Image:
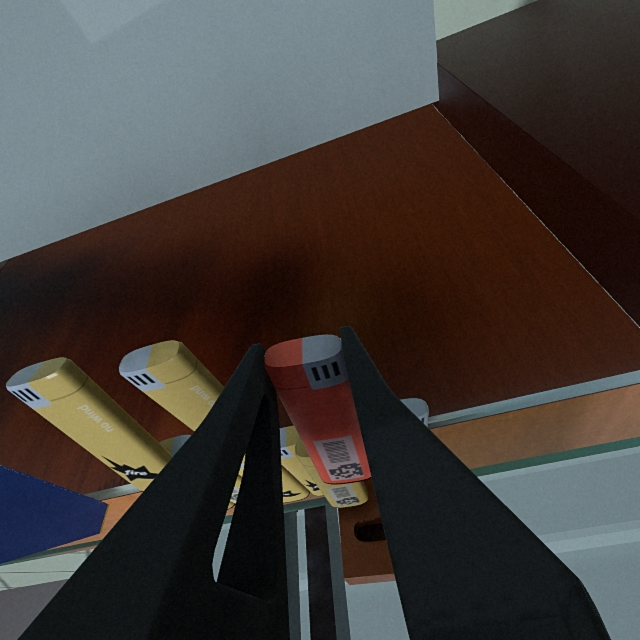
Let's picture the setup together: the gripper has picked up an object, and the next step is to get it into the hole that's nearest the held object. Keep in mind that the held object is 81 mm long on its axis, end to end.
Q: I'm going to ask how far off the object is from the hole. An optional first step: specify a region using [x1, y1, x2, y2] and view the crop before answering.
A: [220, 350, 460, 590]
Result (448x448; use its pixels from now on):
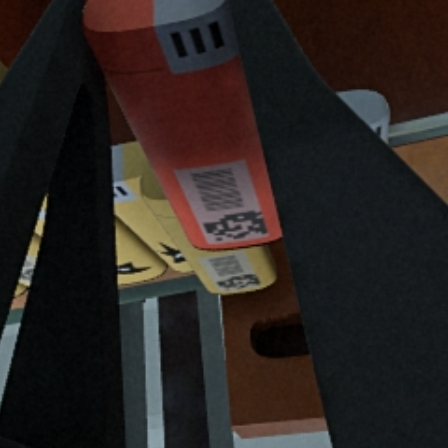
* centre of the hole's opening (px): (290, 334)
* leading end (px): (239, 226)
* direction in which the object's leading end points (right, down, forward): [0.22, 0.72, 0.66]
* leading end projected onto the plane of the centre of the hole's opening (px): (274, 317)
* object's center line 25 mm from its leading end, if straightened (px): (223, 183)
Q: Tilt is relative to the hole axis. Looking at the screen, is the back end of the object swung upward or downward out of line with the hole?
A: upward
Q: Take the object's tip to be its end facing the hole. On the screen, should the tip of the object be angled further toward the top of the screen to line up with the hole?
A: Yes
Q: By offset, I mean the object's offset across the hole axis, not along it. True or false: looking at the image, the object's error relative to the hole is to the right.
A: False
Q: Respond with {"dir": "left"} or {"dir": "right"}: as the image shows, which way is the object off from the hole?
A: {"dir": "left"}
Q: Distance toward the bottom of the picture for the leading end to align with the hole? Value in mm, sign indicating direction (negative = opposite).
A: 5
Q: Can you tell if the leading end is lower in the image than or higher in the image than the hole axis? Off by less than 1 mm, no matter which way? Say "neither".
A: higher
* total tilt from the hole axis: 5°
